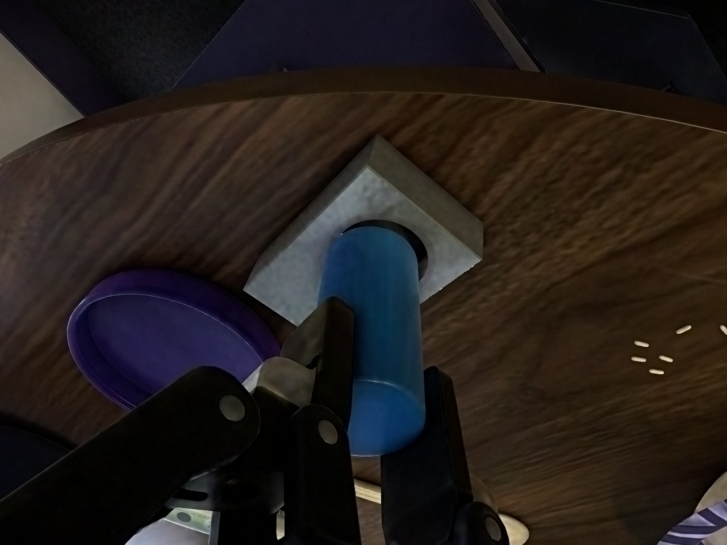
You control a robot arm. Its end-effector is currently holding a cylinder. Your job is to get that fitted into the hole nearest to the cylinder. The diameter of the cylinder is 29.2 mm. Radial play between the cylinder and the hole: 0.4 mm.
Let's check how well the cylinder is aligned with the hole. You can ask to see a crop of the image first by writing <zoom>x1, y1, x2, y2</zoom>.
<zoom>200, 170, 490, 460</zoom>
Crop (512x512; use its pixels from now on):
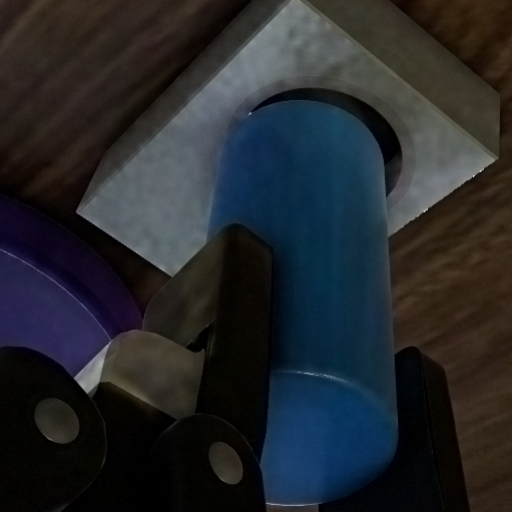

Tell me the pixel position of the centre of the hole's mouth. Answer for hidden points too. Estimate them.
(319,156)

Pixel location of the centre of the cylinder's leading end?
(301,166)

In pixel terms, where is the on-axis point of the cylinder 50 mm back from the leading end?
(289,384)

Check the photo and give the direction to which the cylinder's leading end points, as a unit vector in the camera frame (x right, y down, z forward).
[0.04, -0.61, 0.79]

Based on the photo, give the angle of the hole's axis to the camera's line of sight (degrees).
40°

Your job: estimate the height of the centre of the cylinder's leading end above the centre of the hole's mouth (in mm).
3.9 mm

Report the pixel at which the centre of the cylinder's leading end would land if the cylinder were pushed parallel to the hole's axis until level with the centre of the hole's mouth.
(305,152)

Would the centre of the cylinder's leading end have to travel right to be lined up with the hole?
yes

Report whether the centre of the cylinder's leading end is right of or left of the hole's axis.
left

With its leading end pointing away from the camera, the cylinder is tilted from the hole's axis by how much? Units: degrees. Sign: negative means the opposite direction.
4

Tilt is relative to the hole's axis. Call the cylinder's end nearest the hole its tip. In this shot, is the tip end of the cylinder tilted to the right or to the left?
It's tilted to the left.

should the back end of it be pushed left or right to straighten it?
left
